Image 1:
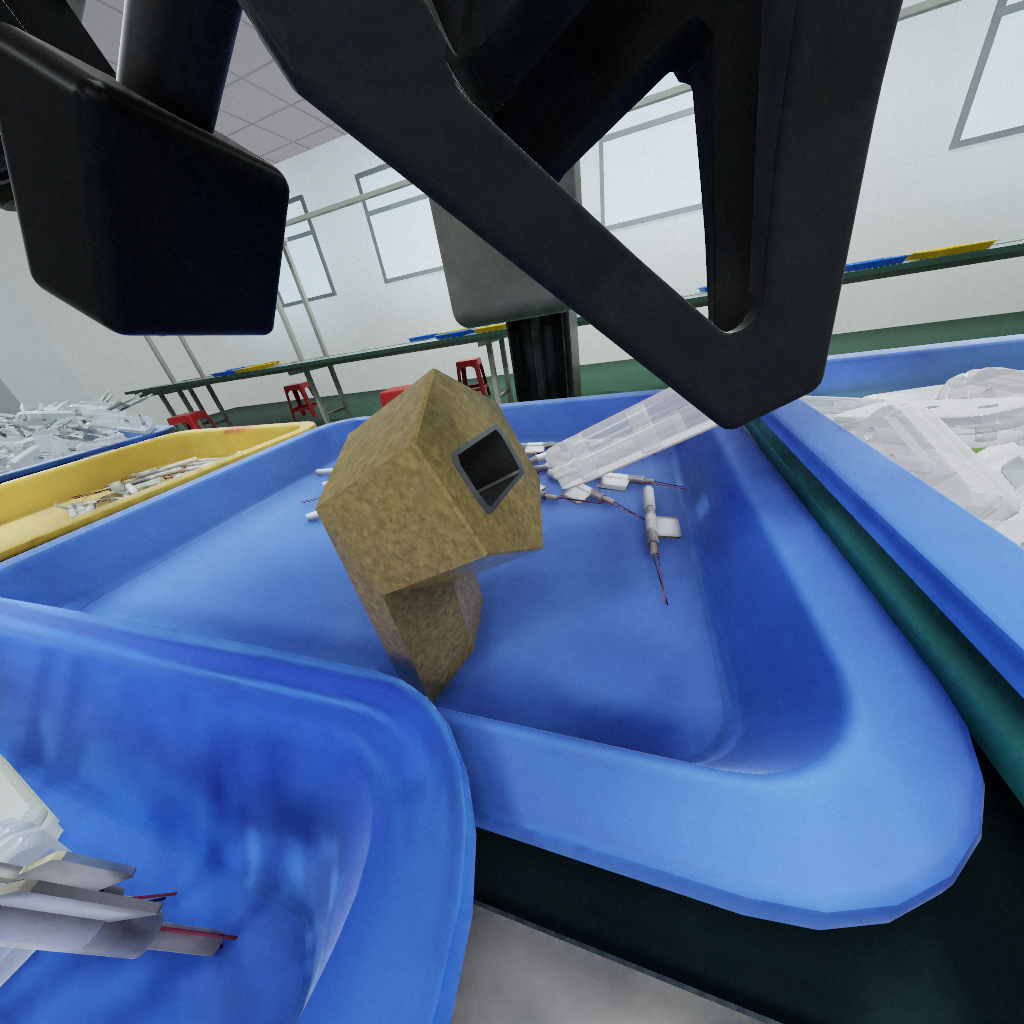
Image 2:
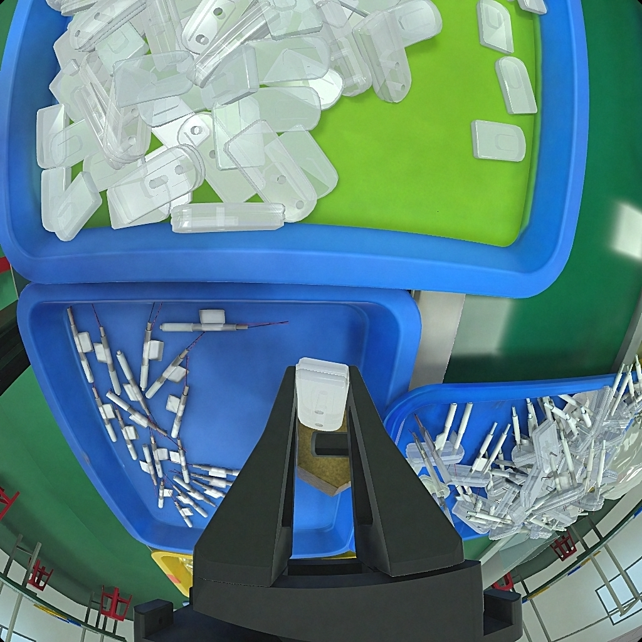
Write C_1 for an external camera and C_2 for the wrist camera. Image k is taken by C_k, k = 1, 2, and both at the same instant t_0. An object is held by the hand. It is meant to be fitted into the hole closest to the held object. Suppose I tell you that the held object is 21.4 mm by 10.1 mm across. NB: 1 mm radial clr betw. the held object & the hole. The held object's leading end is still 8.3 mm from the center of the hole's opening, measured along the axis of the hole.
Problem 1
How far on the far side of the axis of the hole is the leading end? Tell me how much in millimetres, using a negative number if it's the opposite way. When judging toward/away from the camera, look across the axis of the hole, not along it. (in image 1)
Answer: 10.7
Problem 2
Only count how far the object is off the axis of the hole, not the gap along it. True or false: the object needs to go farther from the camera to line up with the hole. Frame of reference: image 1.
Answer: False
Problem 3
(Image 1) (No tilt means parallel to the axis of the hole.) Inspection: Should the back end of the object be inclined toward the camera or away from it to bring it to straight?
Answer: The back end should be inclined 4° toward the camera.
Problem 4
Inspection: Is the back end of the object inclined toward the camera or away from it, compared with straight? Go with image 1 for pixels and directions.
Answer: The back end is inclined 4° away from the camera.
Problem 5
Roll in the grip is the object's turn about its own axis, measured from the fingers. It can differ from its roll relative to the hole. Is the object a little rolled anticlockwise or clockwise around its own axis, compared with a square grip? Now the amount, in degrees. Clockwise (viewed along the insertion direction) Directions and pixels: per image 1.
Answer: 13° clockwise
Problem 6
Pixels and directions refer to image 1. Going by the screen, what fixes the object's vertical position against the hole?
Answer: Bring it higher
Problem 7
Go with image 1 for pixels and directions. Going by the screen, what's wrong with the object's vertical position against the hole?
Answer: It's low
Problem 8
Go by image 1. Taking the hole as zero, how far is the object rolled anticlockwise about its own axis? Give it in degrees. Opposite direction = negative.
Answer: -12
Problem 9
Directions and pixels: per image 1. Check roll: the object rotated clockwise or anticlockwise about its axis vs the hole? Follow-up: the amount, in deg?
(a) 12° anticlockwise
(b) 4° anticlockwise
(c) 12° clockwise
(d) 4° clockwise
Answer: c
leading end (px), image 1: (553,470)
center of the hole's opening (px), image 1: (493,464)
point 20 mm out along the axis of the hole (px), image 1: (572,422)
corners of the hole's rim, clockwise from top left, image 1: (455,456), (497,428), (521,470), (488,509)
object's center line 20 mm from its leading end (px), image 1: (634,433)
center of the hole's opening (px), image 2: (337,444)
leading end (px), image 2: (320,421)
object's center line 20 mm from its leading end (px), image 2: (321,404)
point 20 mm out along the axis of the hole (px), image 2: (342,431)
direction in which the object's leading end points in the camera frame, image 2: [-0.01, 0.67, 0.74]
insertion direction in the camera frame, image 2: [-0.07, 0.65, 0.76]
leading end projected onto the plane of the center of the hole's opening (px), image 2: (319,427)
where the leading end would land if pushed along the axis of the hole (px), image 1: (525,484)
